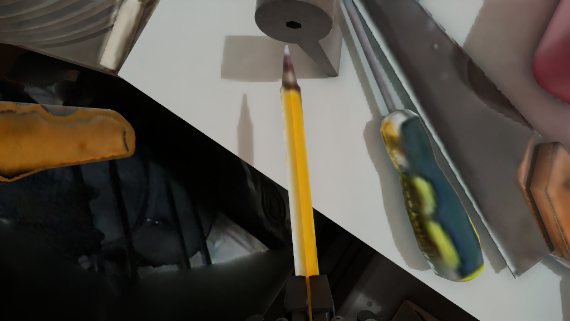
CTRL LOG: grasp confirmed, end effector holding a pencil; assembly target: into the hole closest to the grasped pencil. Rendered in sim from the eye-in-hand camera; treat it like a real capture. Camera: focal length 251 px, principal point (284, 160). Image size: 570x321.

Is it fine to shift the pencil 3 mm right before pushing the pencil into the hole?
No. Tilt the pencil's tail end 10° left and 9° away from the camera, pivoting on its leading end. Then make that move, and slide it straight in.
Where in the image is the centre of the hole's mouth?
(293, 25)
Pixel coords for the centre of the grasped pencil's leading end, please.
(286, 45)
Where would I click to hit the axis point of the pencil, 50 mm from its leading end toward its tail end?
(295, 141)
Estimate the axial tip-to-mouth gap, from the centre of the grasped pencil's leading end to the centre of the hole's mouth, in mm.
11 mm
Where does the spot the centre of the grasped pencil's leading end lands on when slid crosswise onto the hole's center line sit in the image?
(291, 45)
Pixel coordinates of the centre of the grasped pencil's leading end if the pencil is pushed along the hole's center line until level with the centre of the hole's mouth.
(288, 25)
